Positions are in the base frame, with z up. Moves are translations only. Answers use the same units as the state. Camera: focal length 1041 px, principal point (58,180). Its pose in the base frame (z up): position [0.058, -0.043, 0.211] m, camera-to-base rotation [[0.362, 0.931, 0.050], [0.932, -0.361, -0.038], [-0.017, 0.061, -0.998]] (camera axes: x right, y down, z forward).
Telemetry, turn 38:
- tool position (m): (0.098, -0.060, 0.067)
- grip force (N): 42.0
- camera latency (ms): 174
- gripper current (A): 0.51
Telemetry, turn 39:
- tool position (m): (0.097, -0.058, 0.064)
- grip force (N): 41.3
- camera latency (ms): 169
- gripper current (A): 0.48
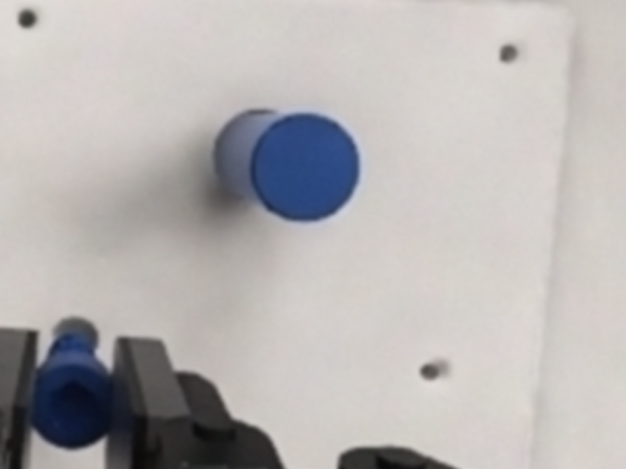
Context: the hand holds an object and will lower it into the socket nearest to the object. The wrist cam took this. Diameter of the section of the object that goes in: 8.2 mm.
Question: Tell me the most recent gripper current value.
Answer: 0.48 A

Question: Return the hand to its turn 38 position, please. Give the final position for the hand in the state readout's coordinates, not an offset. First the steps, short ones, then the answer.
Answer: Now at (0.097, -0.058, 0.064)
Move by (0.001, -0.002, 0.003)
x: 0.097 + 0.001 = 0.098
y: -0.058 - 0.002 = -0.060
z: 0.064 + 0.003 = 0.067
Final answer: (0.098, -0.060, 0.067)

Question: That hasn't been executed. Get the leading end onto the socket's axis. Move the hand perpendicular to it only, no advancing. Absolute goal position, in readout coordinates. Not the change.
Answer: (0.099, -0.058, 0.064)
